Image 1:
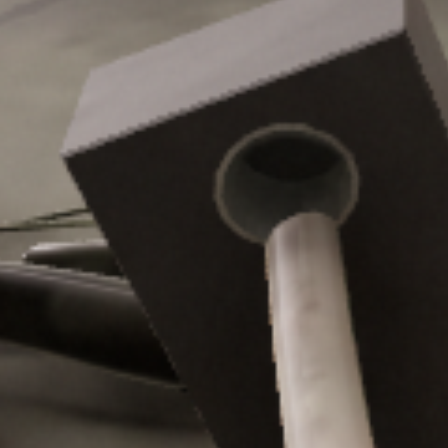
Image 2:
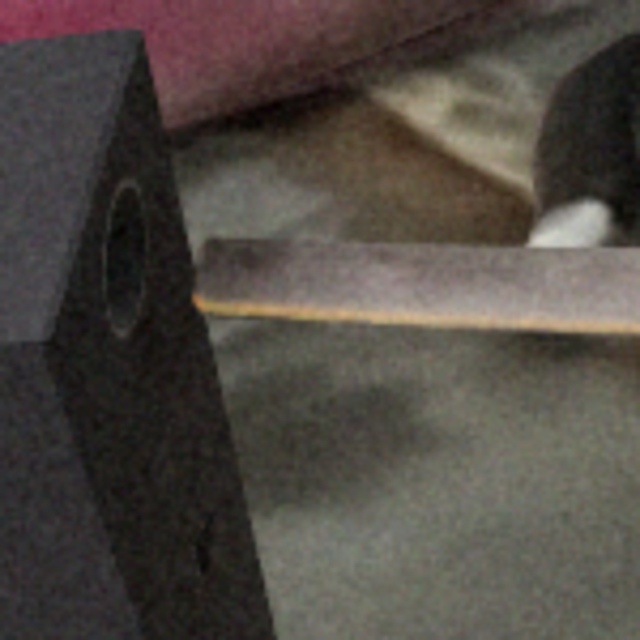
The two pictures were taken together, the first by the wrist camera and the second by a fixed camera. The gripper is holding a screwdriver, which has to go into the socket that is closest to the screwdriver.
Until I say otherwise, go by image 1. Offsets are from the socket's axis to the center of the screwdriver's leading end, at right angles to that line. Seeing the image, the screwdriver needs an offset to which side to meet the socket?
The left
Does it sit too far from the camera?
Yes.
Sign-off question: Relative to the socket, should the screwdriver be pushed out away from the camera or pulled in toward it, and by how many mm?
In toward the camera, 1.6 mm
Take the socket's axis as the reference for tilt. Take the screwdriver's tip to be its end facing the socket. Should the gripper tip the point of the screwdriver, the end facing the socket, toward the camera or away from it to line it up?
Away from it
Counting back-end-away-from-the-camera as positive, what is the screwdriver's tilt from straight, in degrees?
8 degrees
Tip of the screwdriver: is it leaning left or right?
Left.
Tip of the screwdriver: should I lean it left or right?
Right.
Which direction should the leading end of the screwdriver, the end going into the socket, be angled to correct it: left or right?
right
